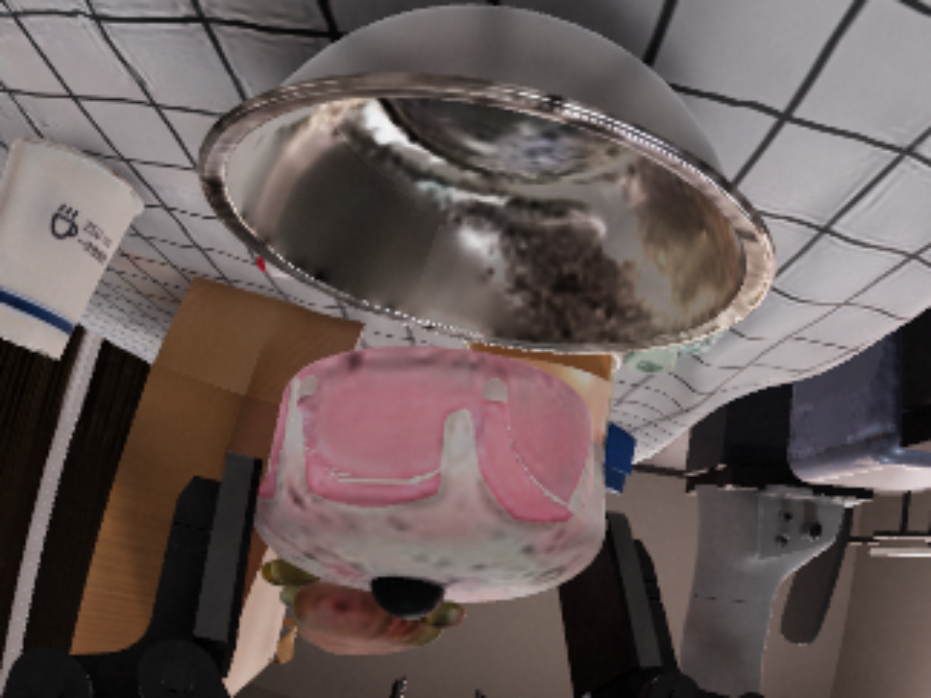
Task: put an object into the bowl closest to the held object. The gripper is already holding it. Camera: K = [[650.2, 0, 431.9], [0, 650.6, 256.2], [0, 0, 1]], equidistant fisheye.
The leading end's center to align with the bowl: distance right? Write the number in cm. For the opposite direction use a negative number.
0.07
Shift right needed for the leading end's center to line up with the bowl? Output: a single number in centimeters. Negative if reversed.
0.07
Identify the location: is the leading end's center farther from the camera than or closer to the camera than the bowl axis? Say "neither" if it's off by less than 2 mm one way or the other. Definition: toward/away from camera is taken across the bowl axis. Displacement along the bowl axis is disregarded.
neither
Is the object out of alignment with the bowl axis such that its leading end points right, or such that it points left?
left
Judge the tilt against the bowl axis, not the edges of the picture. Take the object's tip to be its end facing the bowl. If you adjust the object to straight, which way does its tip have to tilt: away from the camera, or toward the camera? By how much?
Toward the camera, 13 degrees
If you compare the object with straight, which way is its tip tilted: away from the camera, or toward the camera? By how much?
Away from the camera, 13 degrees
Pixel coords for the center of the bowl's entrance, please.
[476, 265]
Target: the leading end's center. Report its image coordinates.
[441, 409]
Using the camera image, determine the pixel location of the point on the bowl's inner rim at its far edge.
[460, 336]
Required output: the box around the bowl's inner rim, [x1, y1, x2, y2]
[215, 96, 754, 350]
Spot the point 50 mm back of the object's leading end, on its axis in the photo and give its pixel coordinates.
[423, 642]
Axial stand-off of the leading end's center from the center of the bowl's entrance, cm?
3.43 cm
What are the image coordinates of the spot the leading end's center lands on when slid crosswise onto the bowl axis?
[444, 409]
